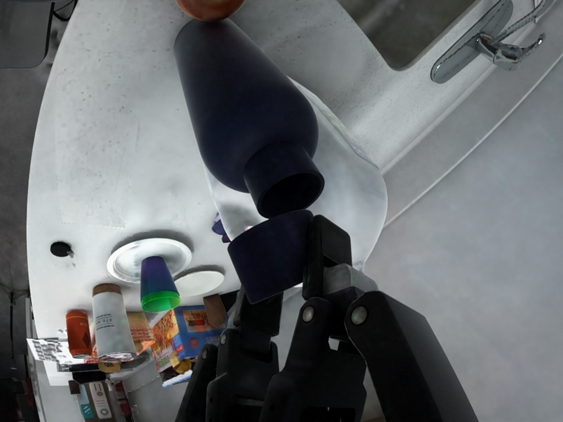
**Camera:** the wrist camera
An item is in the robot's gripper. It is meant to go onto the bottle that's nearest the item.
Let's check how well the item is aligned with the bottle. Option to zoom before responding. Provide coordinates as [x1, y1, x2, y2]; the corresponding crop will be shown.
[140, 120, 360, 340]
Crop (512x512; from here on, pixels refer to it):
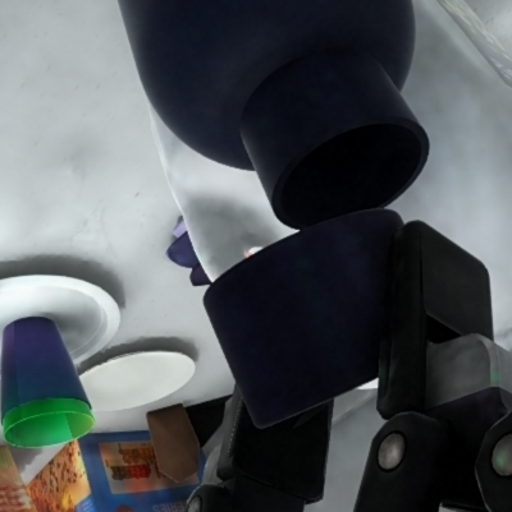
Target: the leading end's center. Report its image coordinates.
(301, 258)
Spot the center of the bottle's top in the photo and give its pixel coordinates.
(352, 178)
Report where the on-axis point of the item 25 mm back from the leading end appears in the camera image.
(354, 374)
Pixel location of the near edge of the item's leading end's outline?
(280, 237)
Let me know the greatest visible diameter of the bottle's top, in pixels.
172 px
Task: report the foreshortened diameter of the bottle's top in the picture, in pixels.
93 px
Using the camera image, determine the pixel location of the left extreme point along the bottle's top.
(274, 216)
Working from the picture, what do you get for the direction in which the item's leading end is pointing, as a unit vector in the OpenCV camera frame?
[-0.41, -0.87, 0.27]
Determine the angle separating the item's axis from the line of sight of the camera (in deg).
77°
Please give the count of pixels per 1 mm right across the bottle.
4.7
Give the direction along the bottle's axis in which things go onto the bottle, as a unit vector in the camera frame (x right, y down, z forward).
[-0.38, -0.77, 0.51]
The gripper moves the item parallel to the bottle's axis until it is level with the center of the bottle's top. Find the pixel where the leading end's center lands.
(278, 207)
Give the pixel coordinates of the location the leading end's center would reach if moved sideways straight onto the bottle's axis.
(379, 227)
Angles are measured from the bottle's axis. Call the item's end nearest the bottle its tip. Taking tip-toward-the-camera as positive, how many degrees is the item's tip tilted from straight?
15 degrees
